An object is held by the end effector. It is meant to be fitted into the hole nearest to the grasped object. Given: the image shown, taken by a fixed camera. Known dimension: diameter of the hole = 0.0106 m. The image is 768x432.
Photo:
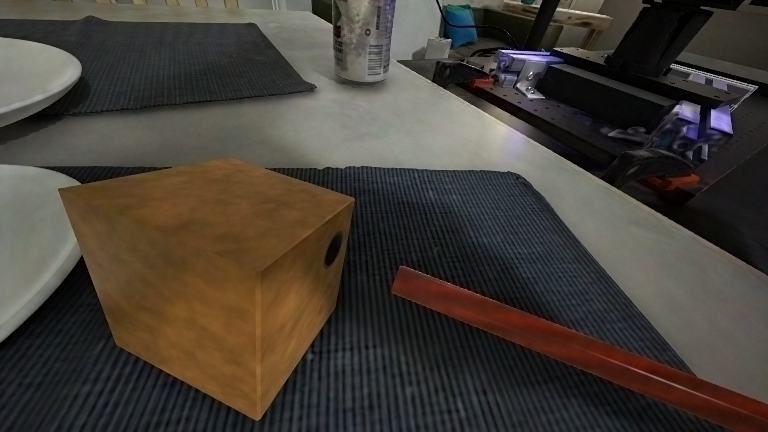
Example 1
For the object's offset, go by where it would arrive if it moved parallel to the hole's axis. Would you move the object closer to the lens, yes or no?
No
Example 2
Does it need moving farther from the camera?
Yes.
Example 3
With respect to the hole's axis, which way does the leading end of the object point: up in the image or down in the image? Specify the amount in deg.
1° up
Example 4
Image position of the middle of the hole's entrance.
(333, 249)
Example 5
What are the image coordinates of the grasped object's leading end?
(395, 278)
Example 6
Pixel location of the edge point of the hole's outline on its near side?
(328, 247)
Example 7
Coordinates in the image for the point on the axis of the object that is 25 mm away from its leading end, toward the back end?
(482, 312)
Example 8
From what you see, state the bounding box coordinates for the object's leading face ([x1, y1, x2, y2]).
[390, 264, 400, 292]
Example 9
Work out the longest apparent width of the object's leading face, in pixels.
29
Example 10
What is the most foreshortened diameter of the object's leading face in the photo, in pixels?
2
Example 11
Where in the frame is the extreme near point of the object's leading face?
(395, 278)
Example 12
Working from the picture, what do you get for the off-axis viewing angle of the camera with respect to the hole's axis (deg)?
72
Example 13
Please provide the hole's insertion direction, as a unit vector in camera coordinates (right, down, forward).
[-0.93, -0.31, 0.18]
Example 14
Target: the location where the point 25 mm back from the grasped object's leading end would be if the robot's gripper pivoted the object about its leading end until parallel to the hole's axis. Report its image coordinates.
(482, 311)
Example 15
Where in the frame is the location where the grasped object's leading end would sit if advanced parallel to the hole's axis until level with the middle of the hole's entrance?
(330, 253)
